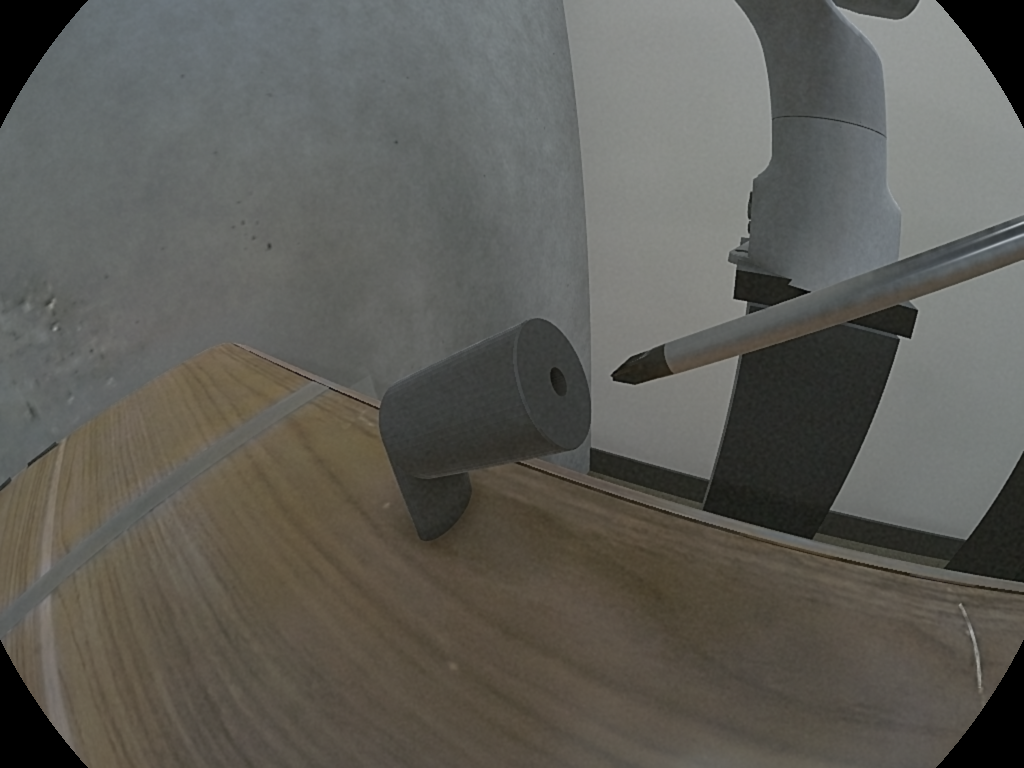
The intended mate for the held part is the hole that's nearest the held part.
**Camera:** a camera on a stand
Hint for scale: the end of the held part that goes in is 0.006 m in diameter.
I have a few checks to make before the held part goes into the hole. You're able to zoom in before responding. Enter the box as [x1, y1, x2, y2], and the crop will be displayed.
[520, 250, 770, 500]
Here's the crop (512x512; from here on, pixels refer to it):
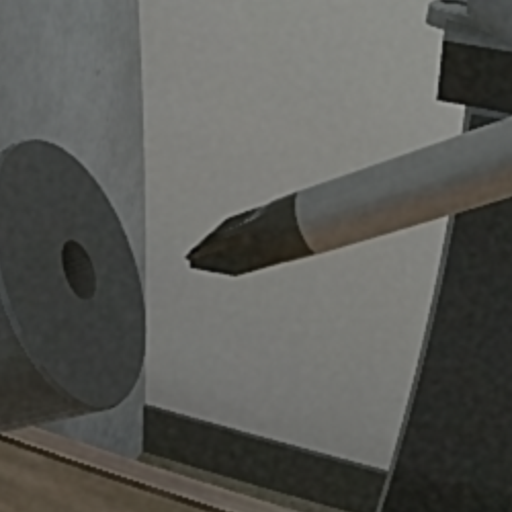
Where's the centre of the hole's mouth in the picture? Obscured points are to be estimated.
(79, 270)
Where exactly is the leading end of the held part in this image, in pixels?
(190, 259)
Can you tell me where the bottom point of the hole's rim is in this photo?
(89, 300)
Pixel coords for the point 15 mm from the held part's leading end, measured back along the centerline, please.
(321, 218)
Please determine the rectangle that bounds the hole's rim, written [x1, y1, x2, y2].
[61, 240, 95, 300]
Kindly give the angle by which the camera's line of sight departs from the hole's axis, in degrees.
62
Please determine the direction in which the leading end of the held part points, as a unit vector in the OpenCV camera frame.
[-0.63, 0.23, 0.74]
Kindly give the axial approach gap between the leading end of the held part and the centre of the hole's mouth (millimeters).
12
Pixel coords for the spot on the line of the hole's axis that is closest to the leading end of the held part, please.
(179, 236)
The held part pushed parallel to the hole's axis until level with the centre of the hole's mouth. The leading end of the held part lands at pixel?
(90, 291)
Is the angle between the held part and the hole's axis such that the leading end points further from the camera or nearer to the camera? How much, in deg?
13 degrees further
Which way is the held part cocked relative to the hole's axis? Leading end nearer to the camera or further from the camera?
further
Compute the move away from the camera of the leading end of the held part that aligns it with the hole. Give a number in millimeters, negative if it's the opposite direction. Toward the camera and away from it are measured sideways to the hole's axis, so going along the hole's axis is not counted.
-1
